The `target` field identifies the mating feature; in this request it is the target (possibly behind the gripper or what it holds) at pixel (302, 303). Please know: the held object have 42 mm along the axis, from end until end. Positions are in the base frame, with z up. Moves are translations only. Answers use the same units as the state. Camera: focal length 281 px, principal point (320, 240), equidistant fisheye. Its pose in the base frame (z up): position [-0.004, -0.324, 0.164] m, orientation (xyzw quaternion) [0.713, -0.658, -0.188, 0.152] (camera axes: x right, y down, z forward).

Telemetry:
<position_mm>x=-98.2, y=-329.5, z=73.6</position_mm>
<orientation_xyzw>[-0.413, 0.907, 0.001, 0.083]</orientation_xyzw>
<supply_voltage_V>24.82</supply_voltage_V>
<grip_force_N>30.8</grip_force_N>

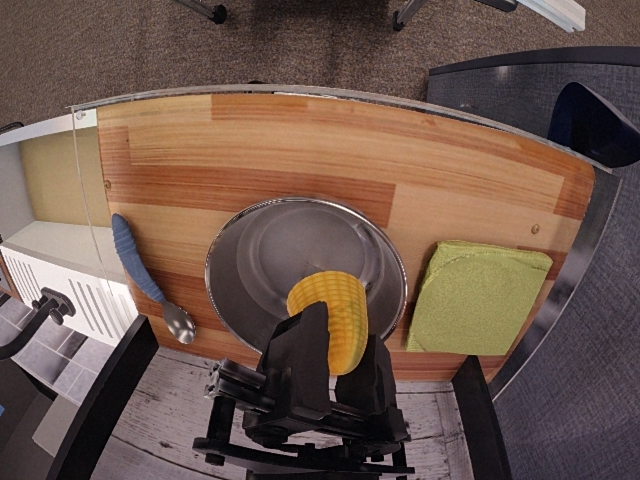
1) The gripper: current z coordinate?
73.6

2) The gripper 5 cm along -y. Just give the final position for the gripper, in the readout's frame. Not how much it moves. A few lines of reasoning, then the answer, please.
Now at x=-98.2, y=-329.5, z=73.6
Move by x=0.0, y=-50.0, z=0.0
x: -98.2 + 0.0 = -98.2
y: -329.5 - 50.0 = -379.5
z: 73.6 + 0.0 = 73.6
=> x=-98.2, y=-379.5, z=73.6

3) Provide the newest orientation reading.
[-0.413, 0.907, 0.001, 0.083]
